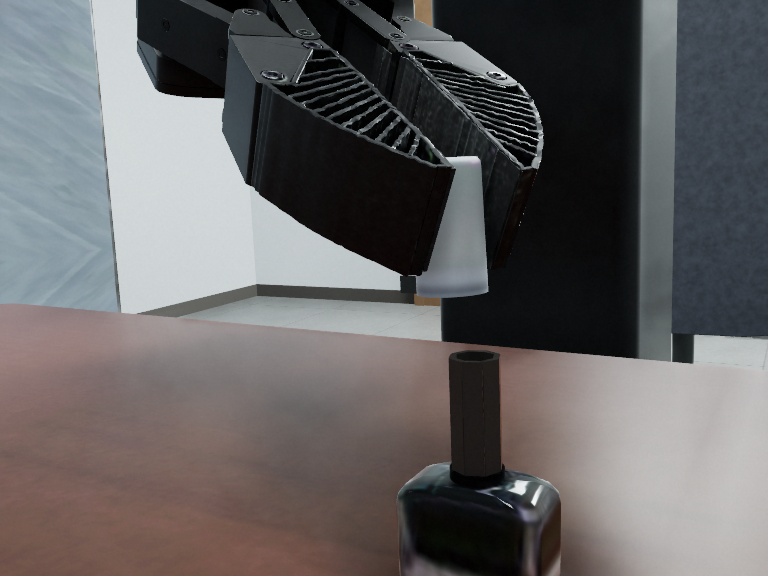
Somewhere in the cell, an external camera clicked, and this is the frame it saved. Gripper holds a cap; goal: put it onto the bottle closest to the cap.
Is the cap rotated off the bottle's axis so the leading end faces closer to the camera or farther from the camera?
closer
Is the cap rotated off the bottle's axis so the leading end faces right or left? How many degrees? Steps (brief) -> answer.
Leading end at [452, 292]
20 mm back along its center line: [447, 204]
If it were straight, that would be at [449, 204]
The difference has a component of 2.6 px left
At about 4.49 px/mm, that's 2.6 / 4.49 = 0.6 mm
Its tail end leans asin(0.6 / 20) = 2° that way, so its leading end points right
=> 2° right
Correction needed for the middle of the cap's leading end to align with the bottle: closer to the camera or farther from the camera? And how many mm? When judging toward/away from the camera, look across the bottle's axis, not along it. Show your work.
Leading end at [452, 292], bottle at [474, 356]
Gap along the axis ≈ 15.0 mm
Pushed straight on, it lands at [454, 357]
Its miss has a component of 0.6 px closer to the camera
Scale that way ≈ 1.07 px/mm
Offset = 0.6 / 1.07 = 0.6 mm
=> 0.6 mm farther
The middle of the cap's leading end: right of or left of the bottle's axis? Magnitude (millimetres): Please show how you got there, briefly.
Leading end at [452, 292], bottle at [474, 356]
Gap along the axis ≈ 15.0 mm
Pushed straight on, it lands at [454, 357]
Its miss has a component of 20.1 px left
Scale that way ≈ 4.37 px/mm
Offset = 20.1 / 4.37 = 4.6 mm
=> 4.6 mm left
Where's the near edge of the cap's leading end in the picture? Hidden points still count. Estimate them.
[452, 297]
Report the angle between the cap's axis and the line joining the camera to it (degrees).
83
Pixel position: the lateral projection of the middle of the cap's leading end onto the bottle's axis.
[472, 291]
